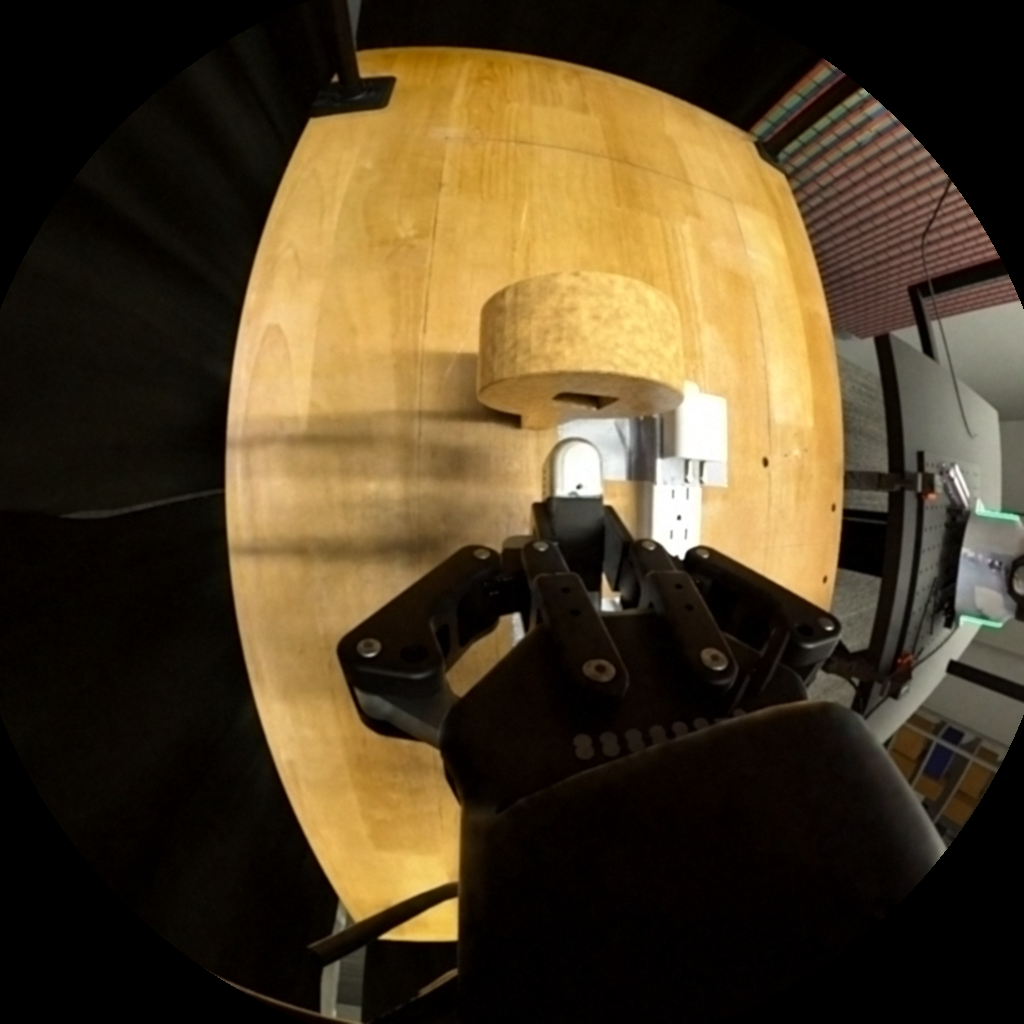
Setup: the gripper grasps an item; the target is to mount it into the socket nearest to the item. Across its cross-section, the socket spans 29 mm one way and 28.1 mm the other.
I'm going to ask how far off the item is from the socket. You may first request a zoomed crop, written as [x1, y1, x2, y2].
[480, 300, 760, 580]
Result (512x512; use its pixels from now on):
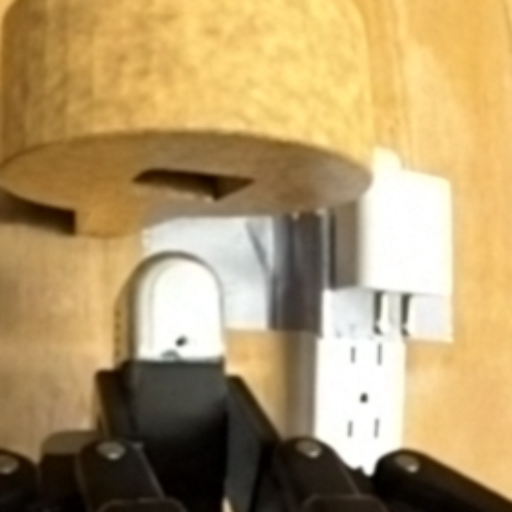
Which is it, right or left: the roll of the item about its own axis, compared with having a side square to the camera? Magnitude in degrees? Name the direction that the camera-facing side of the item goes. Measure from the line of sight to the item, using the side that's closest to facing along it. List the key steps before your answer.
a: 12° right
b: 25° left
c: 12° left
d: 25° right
Across its leading end, its midline runs from (143, 258) to (190, 261)
Square to the camera, that would run from (143, 260) to (190, 259)
So it's rolled about 12° right
Final answer: a
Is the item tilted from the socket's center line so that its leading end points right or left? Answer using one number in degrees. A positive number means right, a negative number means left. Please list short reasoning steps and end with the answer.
Leading end at (166, 259)
50 mm back along its center line: (166, 470)
If it were straight, that would be at (161, 466)
The difference has a component of 5.3 px right
At about 4.19 px/mm, that's 5.3 / 4.19 = 1.3 mm
Its tail end leans asin(1.3 / 50) = 1° that way, so its leading end points left
Final answer: -1
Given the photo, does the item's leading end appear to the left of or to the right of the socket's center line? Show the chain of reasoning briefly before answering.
Leading end at (166, 259), socket at (185, 185)
Gap along the axis ≈ 18.3 mm
Pushed straight in, it lands at (167, 185)
Its miss has a component of 17.9 px left
Scale that way ≈ 4.11 px/mm
Offset = 17.9 / 4.11 = 4.4 mm
Final answer: Left
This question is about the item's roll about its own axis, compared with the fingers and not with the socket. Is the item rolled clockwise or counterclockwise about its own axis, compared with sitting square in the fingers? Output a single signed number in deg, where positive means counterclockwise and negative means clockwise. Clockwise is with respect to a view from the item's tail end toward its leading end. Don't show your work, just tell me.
0
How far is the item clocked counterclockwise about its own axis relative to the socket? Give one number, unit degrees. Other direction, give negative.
+7
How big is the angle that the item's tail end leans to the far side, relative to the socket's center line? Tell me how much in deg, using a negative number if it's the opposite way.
-9
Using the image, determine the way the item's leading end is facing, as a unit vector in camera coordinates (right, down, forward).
[0.02, -1.00, 0.08]
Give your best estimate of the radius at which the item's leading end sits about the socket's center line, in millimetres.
4.4
